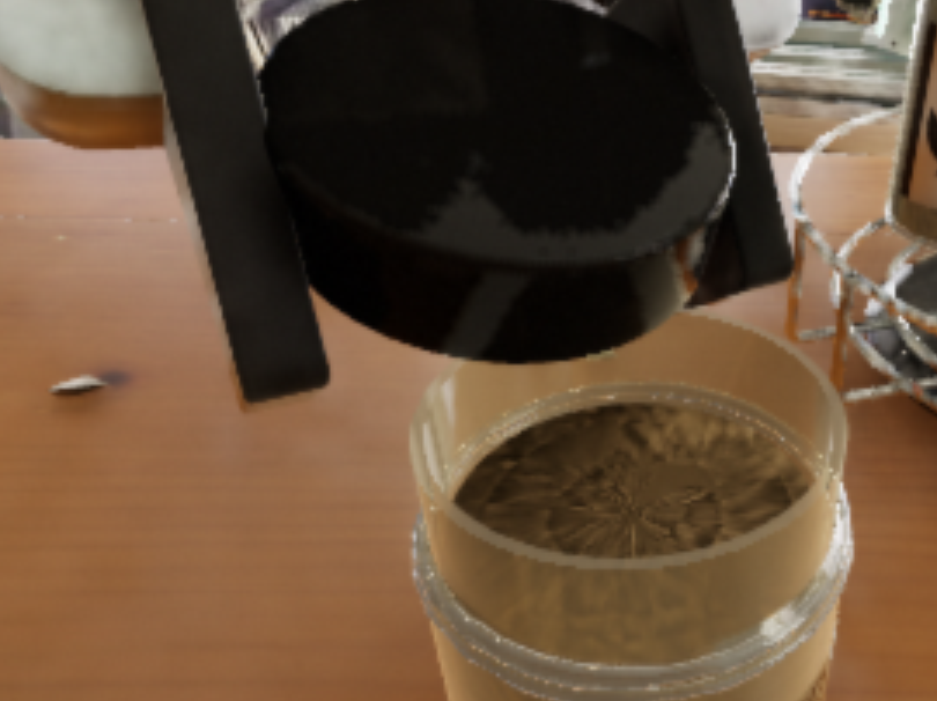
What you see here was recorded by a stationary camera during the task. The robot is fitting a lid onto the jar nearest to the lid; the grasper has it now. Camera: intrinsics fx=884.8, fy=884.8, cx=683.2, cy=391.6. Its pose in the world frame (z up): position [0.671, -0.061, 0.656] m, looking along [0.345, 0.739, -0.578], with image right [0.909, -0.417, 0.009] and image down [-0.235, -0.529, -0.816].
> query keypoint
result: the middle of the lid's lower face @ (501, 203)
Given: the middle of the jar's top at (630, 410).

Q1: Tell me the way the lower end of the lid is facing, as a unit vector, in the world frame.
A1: [-0.10, 0.32, -0.94]
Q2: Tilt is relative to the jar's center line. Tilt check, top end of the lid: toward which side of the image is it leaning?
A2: Right
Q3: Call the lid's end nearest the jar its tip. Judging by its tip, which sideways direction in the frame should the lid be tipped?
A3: Right
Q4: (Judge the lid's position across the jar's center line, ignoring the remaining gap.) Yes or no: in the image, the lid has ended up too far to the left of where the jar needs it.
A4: Yes
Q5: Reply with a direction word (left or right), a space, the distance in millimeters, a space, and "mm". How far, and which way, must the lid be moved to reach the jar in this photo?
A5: right 11.0 mm
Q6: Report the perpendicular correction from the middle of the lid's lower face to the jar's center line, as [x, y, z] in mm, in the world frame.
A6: [4.1, -25.7, 0.0]
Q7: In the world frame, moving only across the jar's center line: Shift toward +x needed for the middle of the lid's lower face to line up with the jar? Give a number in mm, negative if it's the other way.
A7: +4.1
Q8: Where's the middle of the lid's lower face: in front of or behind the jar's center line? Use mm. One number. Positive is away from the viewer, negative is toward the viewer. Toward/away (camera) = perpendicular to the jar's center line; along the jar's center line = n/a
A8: +23.5
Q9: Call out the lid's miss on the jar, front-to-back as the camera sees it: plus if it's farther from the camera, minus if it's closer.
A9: +23.5 mm
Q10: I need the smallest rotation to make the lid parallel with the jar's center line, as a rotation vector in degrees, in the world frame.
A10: [-19, -6, 0]
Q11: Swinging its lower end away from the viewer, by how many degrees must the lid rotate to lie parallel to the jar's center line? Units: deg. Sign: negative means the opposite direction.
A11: -17
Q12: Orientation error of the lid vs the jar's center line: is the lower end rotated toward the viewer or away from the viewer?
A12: away
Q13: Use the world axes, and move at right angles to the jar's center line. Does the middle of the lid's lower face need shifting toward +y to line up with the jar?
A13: no
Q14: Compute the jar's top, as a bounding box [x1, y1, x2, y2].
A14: [410, 304, 849, 570]
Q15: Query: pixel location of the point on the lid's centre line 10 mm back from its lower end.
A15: (509, 123)
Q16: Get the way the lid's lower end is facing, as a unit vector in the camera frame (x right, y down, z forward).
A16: [-0.23, 0.62, 0.75]
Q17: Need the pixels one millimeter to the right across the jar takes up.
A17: 10.7
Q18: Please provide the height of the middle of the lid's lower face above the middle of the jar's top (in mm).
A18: 11.2
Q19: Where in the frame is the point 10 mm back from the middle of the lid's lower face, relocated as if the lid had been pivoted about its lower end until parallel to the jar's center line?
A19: (490, 109)
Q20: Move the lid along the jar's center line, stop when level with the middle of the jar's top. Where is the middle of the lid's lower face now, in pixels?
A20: (512, 296)
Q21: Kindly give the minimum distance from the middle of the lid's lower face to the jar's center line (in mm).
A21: 26.0
